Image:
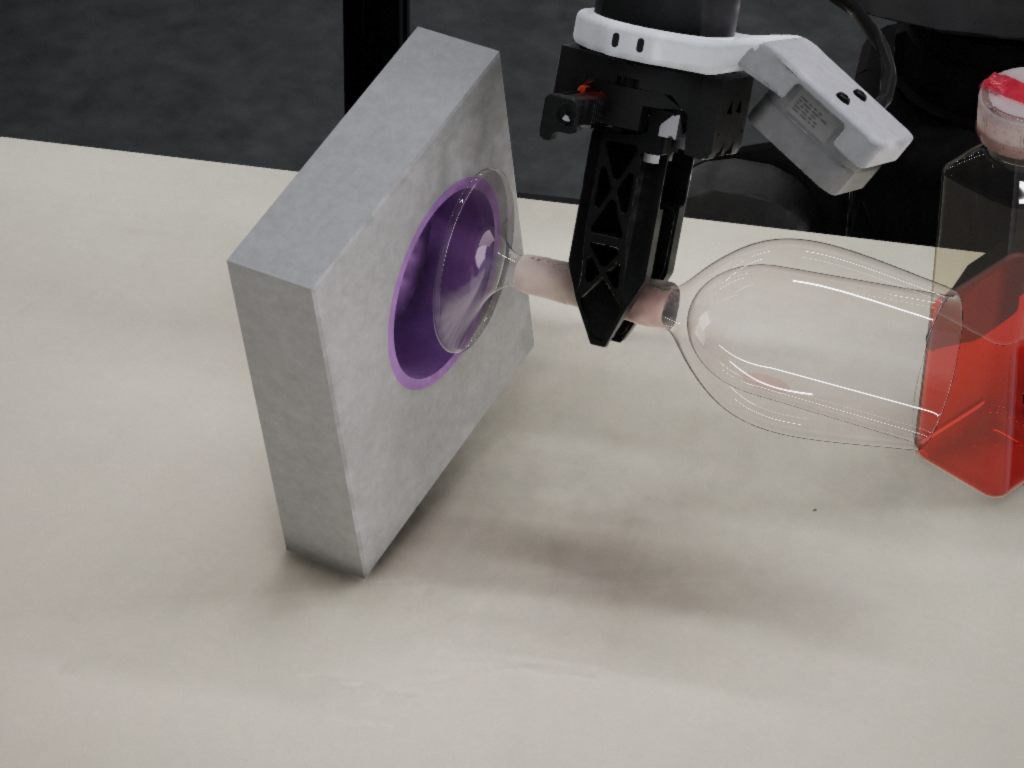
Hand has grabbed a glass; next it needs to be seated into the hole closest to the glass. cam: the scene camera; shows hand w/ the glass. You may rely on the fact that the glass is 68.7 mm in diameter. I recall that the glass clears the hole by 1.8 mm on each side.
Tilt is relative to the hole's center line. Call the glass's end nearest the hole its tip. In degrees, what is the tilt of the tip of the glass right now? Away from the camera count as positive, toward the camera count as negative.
-4°
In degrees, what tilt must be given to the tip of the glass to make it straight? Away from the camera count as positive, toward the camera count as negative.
+4°
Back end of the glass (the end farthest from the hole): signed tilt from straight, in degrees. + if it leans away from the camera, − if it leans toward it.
4°
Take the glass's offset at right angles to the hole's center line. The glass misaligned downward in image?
No
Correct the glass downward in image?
Yes
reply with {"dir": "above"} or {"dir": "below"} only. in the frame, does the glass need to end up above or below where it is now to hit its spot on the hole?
{"dir": "below"}
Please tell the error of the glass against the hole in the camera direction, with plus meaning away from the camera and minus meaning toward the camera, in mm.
+4.3 mm
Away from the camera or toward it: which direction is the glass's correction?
Toward the camera.
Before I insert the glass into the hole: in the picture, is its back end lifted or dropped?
Lifted
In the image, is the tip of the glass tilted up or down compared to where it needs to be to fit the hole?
down
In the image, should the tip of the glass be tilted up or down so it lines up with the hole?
up
